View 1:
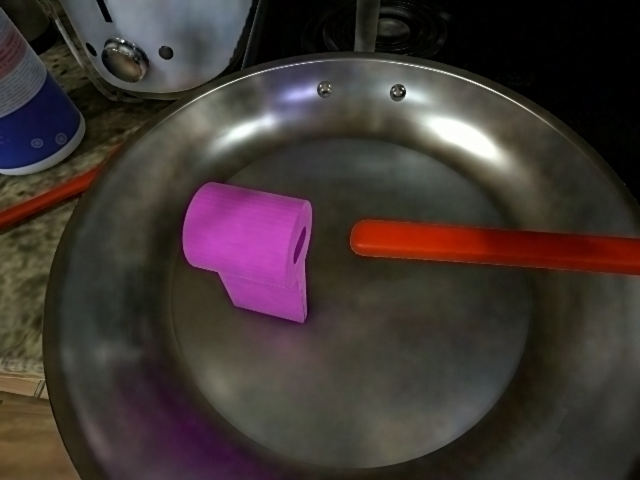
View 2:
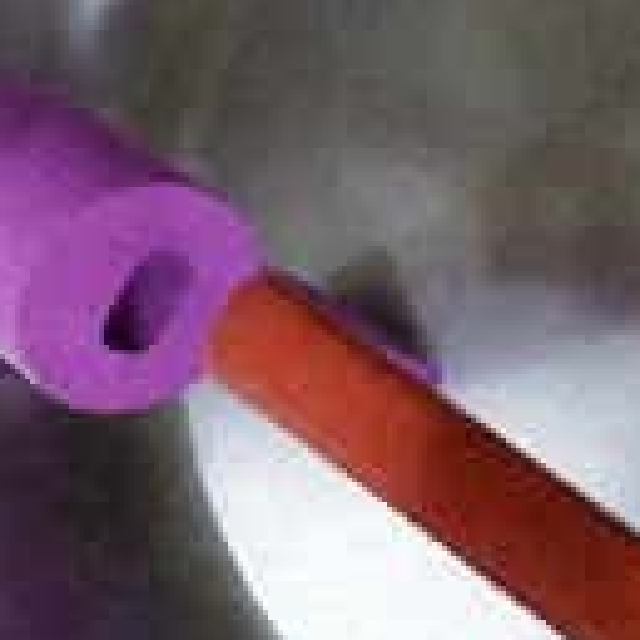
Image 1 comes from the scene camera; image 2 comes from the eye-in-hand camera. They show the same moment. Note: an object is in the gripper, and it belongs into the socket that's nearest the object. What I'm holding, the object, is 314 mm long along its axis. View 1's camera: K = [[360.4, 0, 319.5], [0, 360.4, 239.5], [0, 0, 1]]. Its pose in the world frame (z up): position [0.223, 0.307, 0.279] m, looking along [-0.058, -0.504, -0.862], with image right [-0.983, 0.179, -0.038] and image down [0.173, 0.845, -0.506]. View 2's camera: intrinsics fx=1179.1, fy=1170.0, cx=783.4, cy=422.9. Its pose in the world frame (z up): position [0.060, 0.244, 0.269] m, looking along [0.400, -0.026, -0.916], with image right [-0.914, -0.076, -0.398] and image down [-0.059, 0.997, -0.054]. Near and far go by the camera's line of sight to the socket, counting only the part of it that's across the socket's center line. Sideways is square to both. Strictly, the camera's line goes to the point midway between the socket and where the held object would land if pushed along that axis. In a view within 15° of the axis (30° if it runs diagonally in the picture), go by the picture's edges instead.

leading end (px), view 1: (351, 236)
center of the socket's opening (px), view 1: (299, 244)
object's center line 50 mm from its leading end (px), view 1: (478, 245)
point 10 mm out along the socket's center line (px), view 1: (322, 249)
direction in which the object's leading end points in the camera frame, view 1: [-0.96, -0.07, 0.27]
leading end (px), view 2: (231, 317)
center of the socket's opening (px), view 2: (149, 301)
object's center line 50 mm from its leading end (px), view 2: (439, 467)
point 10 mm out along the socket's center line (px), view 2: (188, 330)
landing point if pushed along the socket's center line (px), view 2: (143, 255)
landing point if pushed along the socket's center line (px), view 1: (303, 226)
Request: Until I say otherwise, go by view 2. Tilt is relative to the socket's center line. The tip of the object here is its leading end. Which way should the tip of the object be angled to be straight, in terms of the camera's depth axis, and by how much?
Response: Toward the camera, 10°
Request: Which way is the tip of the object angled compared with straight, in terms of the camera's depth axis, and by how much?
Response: Away from the camera, 10°
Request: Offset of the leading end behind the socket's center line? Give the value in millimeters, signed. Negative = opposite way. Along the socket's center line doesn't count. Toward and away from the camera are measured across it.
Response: -6.4
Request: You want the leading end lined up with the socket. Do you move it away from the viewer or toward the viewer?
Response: away
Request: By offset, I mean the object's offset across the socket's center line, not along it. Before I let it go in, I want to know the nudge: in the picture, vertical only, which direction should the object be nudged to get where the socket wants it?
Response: Down
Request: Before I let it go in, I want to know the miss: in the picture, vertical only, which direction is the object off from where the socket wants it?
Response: Up
